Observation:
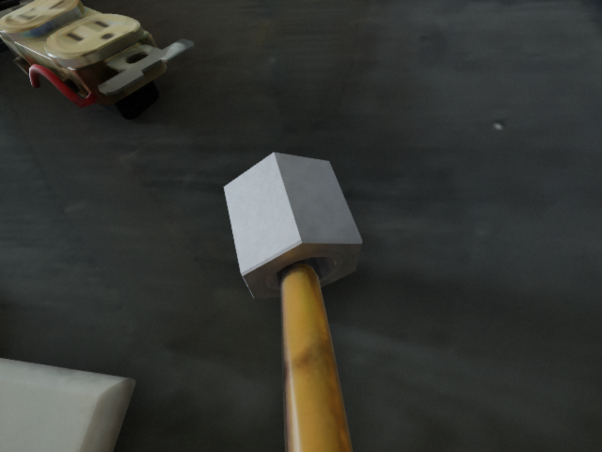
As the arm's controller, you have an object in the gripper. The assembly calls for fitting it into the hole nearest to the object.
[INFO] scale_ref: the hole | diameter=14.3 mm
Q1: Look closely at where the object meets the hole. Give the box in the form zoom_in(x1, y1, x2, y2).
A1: zoom_in(180, 230, 400, 450)
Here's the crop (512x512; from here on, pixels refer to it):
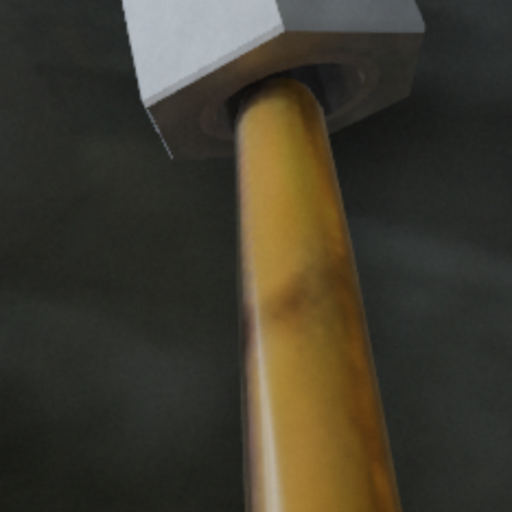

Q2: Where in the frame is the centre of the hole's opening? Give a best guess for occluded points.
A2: (291, 101)

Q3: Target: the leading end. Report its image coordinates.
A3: (277, 101)

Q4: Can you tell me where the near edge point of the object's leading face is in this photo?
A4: (271, 74)

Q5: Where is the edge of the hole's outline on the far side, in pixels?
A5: (298, 127)

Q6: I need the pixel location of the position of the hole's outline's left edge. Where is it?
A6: (215, 123)

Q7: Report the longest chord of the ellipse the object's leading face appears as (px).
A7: 82 px

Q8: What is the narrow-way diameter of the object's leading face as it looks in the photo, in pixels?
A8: 53 px

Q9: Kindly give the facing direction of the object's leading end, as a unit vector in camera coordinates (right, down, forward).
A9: [-0.09, -0.66, 0.74]

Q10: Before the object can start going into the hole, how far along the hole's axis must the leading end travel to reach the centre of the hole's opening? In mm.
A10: 1.3 mm

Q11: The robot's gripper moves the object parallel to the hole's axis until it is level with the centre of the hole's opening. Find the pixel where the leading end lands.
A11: (273, 88)

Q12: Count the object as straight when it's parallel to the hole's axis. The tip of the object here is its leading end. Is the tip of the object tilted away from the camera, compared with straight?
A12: Yes

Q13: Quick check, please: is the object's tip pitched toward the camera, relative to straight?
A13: No

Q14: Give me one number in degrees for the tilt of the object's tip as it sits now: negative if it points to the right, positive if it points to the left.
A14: -7.4°

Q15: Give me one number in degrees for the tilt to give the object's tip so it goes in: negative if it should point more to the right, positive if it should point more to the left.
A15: +7.4°

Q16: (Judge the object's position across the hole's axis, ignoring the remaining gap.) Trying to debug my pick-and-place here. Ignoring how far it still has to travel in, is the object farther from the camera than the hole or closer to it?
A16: Closer

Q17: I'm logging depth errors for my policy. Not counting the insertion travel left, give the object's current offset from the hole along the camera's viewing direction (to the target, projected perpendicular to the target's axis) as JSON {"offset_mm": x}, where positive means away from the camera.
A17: {"offset_mm": -4.0}
